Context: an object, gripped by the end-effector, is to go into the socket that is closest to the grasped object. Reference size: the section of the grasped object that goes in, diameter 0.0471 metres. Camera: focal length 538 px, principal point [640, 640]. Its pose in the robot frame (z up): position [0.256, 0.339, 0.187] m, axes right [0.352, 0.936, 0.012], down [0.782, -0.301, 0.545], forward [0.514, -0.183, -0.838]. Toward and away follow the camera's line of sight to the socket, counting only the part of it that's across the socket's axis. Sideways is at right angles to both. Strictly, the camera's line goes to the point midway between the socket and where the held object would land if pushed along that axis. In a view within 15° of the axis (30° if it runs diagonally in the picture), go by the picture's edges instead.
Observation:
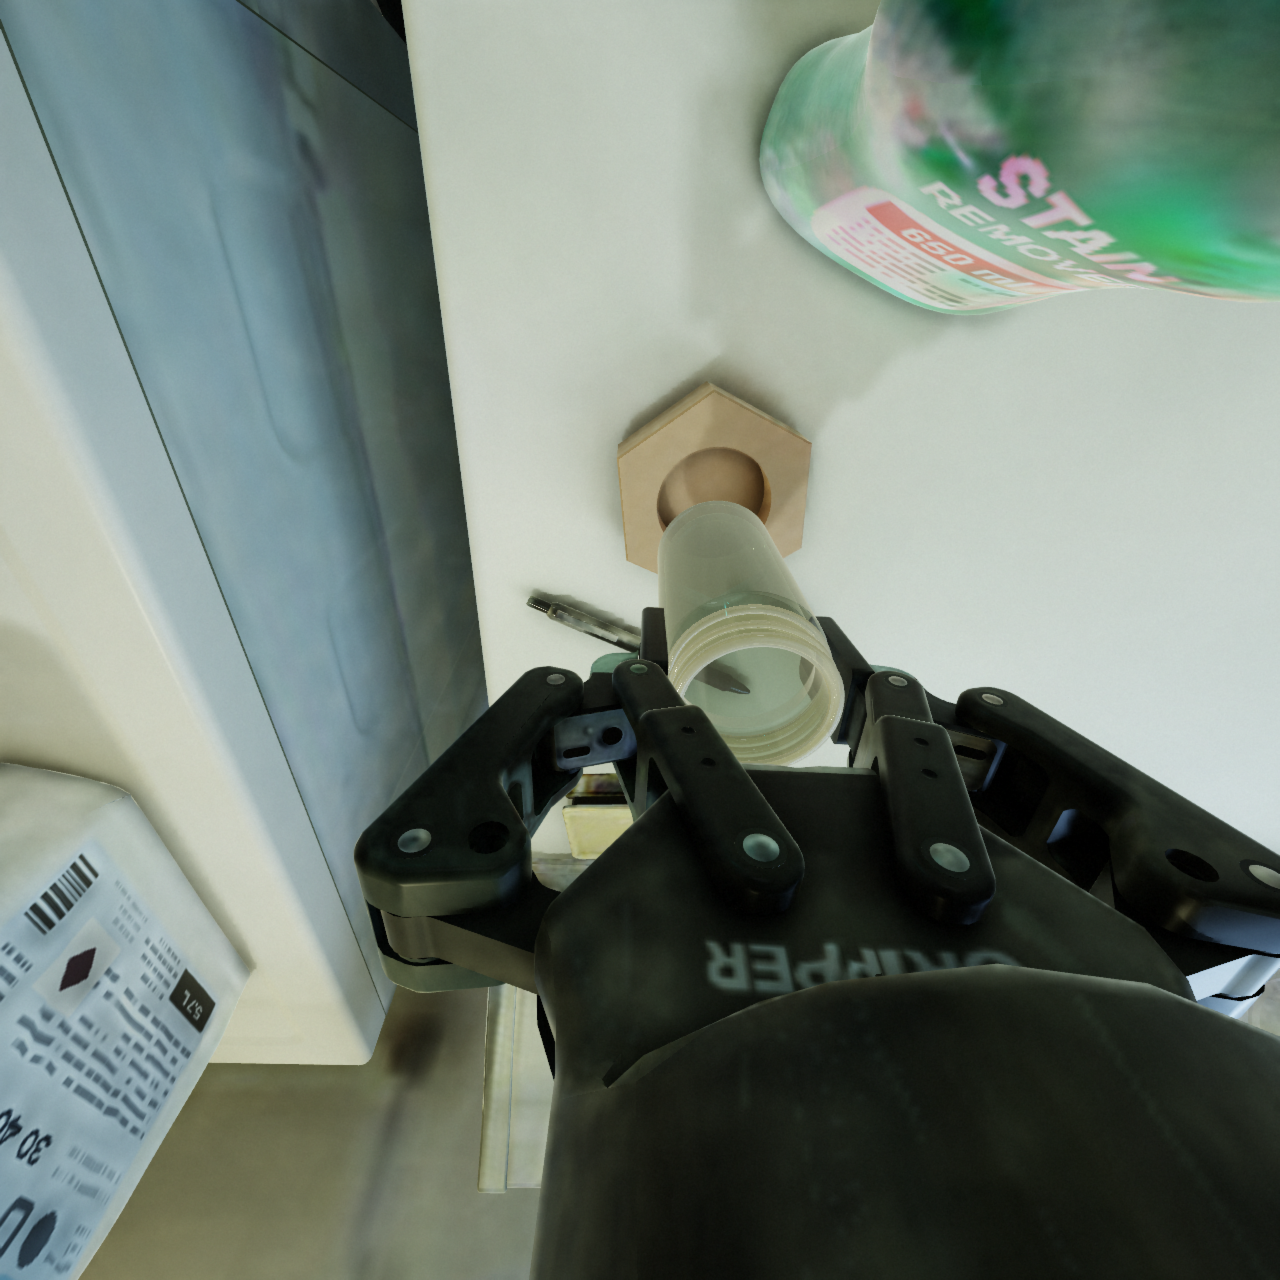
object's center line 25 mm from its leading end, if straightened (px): [721, 581]
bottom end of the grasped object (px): [713, 554]
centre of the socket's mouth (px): [713, 505]
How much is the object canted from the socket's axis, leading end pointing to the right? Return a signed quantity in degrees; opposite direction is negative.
1
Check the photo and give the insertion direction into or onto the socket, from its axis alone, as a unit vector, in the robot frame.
[0.00, 0.00, -1.00]
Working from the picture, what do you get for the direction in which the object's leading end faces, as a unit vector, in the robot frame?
[0.06, 0.01, -1.00]
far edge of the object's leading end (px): [729, 600]
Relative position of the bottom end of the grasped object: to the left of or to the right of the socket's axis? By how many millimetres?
7 mm left
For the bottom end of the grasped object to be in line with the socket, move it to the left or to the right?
right
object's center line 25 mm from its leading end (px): [720, 578]
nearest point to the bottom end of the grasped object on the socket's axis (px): [722, 529]
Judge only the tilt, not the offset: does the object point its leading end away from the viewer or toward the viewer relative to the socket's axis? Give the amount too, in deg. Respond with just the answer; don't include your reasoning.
3° away
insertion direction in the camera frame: [-0.01, -0.55, 0.84]
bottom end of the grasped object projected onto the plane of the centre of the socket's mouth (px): [705, 528]
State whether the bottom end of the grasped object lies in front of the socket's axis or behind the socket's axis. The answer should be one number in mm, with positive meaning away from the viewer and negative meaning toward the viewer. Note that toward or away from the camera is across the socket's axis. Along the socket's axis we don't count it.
9
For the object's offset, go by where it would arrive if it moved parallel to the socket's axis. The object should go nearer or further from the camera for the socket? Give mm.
Nearer, 9 mm.
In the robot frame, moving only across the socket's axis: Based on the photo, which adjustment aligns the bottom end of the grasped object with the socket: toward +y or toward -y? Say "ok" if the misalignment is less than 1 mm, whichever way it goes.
+y
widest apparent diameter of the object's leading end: 112 px
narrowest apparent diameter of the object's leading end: 102 px
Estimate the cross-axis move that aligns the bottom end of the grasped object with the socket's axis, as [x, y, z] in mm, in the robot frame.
[-9.0, 6.7, 0.0]
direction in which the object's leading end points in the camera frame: [0.02, -0.50, 0.86]
